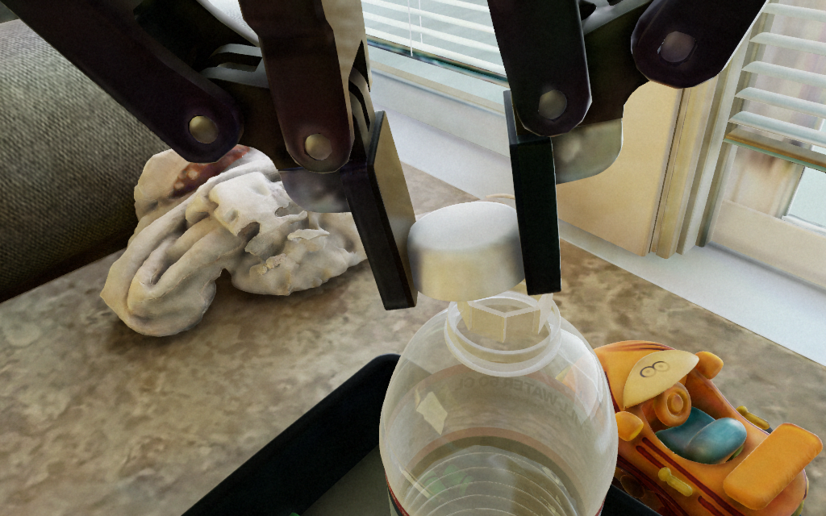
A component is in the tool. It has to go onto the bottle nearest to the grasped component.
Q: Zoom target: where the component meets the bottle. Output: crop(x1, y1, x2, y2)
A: crop(340, 170, 610, 440)
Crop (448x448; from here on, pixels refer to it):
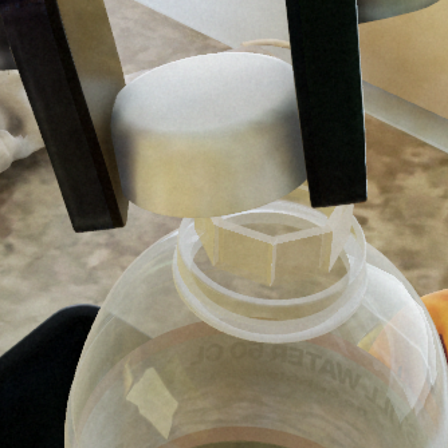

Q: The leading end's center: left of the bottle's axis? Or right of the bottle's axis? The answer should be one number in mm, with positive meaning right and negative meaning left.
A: -7.7

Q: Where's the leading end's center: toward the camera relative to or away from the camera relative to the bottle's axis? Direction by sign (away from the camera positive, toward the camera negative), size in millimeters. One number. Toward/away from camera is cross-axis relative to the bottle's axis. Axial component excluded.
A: -2.1

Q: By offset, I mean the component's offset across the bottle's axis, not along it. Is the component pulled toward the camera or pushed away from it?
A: pulled

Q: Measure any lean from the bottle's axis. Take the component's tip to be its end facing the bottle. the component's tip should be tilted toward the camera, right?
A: no

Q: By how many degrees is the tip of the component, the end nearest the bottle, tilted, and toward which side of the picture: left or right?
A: 9.7° to the right

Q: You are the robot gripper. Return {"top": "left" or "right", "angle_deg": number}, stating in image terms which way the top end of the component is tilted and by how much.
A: {"top": "left", "angle_deg": 9.7}

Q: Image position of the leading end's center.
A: (217, 164)

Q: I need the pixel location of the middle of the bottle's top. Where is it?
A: (274, 190)

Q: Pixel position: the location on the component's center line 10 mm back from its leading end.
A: (205, 96)

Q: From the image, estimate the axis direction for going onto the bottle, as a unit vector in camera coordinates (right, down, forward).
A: [0.04, 0.79, 0.61]

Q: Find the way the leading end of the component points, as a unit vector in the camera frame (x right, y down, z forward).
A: [0.19, 0.87, 0.45]

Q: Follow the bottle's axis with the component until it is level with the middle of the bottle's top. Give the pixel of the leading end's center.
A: (216, 197)

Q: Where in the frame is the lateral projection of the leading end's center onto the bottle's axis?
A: (276, 156)

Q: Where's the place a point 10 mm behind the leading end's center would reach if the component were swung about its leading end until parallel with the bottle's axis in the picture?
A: (218, 102)
